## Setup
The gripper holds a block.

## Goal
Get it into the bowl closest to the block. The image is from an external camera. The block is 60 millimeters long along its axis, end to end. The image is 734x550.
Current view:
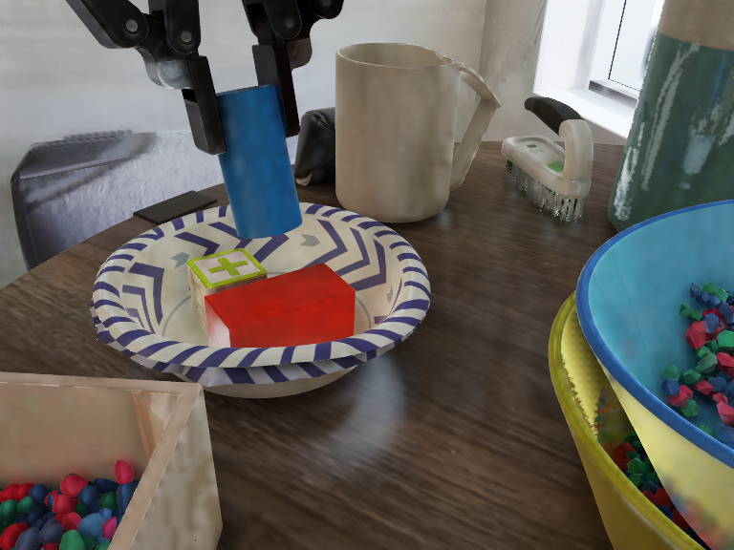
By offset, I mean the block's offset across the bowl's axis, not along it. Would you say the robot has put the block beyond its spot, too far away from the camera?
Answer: Yes
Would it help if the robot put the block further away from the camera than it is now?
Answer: No
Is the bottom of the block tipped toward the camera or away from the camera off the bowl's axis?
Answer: Toward
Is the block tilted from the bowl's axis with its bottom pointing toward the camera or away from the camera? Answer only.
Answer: Toward
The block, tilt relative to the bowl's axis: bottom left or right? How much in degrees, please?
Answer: Right, 9 deg
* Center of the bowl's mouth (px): [267, 266]
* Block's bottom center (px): [270, 228]
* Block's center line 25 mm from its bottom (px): [257, 173]
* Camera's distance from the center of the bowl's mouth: 29.1 cm
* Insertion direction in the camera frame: [-0.03, 0.86, 0.51]
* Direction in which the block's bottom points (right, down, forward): [0.16, 0.92, 0.35]
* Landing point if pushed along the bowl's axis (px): [272, 264]
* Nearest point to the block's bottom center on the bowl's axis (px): [265, 230]
